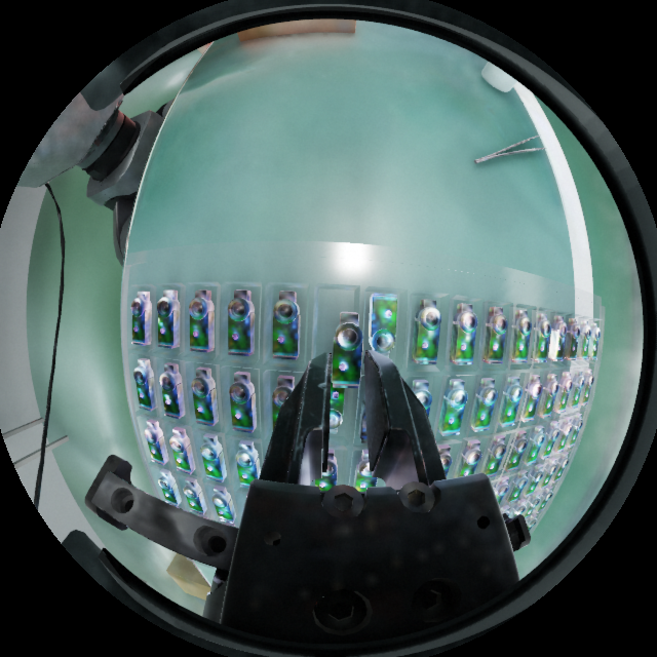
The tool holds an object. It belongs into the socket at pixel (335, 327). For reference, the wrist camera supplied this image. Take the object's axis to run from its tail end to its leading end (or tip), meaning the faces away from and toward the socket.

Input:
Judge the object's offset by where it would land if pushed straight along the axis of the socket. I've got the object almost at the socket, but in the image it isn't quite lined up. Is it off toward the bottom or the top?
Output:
bottom
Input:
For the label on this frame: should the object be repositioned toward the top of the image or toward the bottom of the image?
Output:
Top
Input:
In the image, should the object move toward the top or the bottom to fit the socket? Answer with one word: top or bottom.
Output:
top
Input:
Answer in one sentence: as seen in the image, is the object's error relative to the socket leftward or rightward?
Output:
Its error is rightward.
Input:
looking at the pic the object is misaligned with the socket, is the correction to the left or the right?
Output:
to the left
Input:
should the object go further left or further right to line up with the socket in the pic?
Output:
further left
